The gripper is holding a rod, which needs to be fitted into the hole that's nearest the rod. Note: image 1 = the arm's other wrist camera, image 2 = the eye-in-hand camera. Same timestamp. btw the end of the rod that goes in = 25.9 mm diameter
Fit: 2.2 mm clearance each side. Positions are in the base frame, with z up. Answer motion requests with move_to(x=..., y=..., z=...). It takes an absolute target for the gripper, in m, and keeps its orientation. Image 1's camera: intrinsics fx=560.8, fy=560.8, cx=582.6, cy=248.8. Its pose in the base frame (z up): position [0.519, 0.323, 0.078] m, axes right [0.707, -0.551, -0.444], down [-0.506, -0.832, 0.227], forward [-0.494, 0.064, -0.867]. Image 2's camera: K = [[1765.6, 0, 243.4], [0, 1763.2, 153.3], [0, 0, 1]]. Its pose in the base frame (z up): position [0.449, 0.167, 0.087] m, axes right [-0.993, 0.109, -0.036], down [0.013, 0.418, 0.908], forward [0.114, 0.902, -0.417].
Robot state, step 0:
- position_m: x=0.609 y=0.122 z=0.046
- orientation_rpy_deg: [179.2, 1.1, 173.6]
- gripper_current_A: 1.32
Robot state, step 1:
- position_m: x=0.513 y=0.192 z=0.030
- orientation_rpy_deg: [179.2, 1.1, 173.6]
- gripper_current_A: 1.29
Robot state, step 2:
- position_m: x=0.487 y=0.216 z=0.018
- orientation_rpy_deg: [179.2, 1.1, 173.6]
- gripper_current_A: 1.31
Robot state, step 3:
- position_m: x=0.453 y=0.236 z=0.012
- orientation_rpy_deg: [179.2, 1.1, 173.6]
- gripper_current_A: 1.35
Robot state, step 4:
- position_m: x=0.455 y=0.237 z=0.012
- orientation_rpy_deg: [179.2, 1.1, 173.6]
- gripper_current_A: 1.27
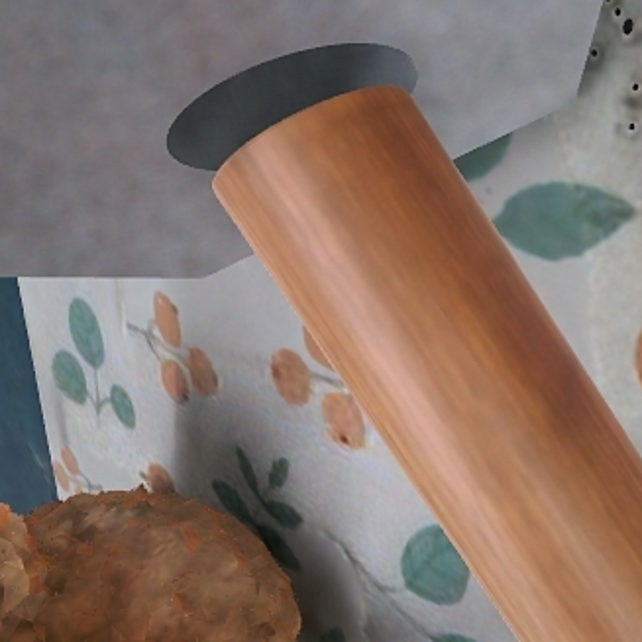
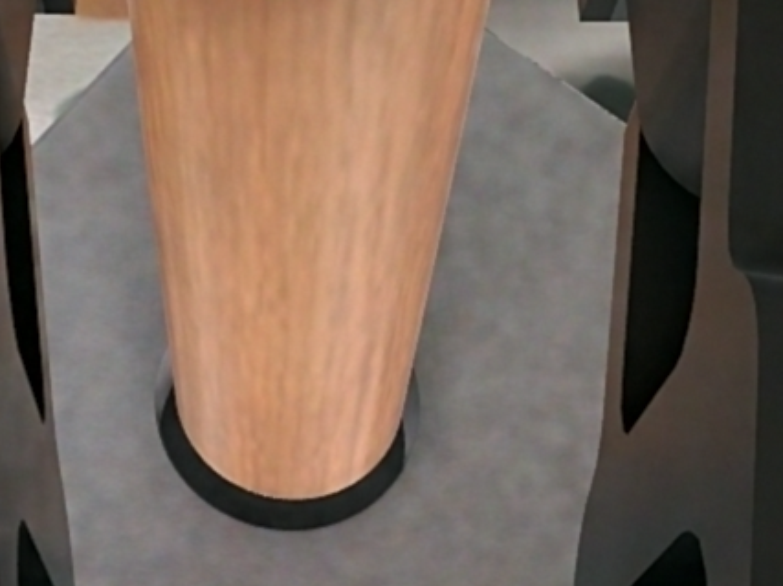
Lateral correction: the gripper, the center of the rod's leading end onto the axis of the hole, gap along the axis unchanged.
move_to(x=0.455, y=0.237, z=0.012)

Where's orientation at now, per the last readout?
[179.2, 1.1, 173.6]

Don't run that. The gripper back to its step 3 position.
move_to(x=0.453, y=0.236, z=0.012)
